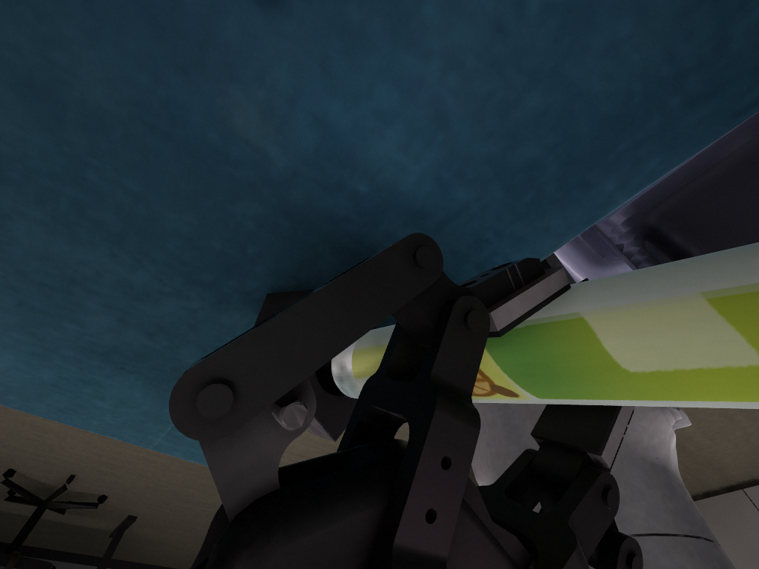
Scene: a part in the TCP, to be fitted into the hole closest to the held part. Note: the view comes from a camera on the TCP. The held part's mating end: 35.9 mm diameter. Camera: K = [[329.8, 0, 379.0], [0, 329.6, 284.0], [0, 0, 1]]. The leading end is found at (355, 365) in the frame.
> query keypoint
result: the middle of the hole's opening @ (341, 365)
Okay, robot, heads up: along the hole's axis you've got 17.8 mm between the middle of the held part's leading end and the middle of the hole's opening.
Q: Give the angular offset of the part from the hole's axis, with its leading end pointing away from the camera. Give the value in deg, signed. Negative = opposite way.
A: -3.4
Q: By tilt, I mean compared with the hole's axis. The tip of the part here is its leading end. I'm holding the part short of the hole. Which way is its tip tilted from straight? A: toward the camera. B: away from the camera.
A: A
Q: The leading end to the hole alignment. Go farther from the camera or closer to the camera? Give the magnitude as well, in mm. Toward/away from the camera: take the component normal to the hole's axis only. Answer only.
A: farther, 1 mm
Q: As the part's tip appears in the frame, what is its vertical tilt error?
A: Tip tilted down
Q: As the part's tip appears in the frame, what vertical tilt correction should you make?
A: Tip tilted up
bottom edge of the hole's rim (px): (340, 396)
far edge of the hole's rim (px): (365, 365)
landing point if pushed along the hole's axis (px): (340, 366)
